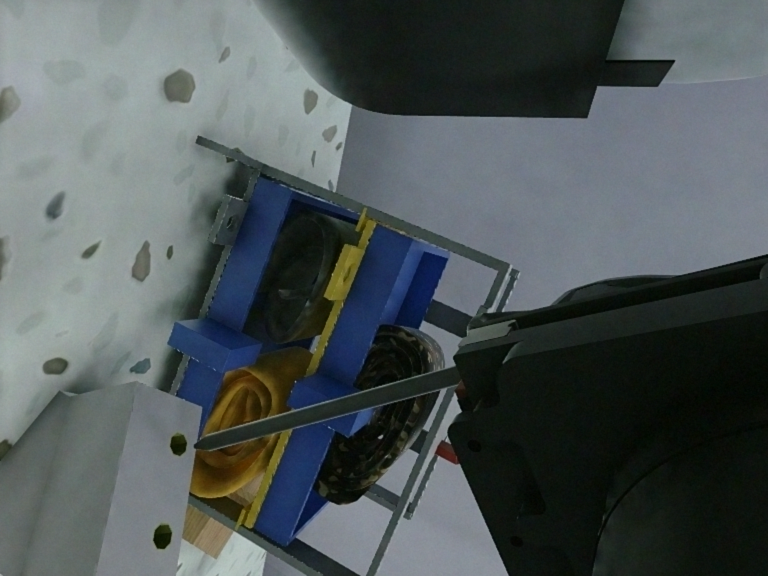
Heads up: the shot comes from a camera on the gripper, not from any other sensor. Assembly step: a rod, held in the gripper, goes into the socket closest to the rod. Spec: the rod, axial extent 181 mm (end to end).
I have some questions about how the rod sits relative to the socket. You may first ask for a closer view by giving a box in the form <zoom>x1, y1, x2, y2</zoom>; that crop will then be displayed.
<zoom>120, 350, 270, 500</zoom>
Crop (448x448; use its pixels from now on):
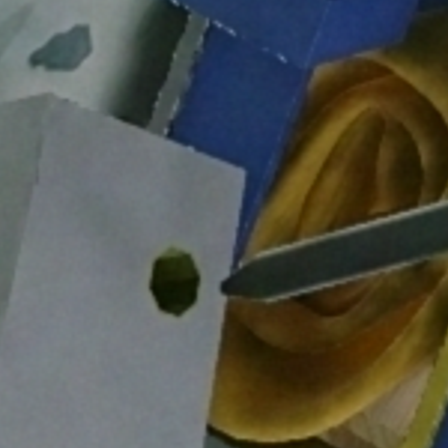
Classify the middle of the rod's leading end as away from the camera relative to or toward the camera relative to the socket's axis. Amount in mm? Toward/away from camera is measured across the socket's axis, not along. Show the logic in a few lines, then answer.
Leading end at [223, 288], socket at [175, 282]
Gap along the axis ≈ 12.0 mm
Pushed straight in, it lands at [158, 299]
Its miss has a component of 18.1 px toward the camera
Scale that way ≈ 5.51 px/mm
Offset = 18.1 / 5.51 = 3.3 mm
So: Toward, 3.3 mm
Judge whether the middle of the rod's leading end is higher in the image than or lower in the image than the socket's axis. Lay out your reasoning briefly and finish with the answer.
Leading end at [223, 288], socket at [175, 282]
Gap along the axis ≈ 12.0 mm
Pushed straight in, it lands at [158, 299]
Its miss has a component of 14.2 px down in the image
Scale that way ≈ 7.36 px/mm
Offset = 14.2 / 7.36 = 1.9 mm
So: Lower
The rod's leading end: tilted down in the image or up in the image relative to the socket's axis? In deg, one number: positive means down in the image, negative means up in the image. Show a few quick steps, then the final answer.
Leading end at [223, 288]
30 mm back along its center line: [396, 241]
If it were straight, that would be at [399, 259]
The difference has a component of 18.6 px up in the image
At about 7.95 px/mm, that's 18.6 / 7.95 = 2.3 mm
Its tail end leans asin(2.3 / 30) = 4° that way, so its leading end points down in the image
So: 4
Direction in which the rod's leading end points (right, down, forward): [-0.87, 0.31, 0.38]
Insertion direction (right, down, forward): [-0.89, 0.23, 0.40]
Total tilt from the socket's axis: 4°
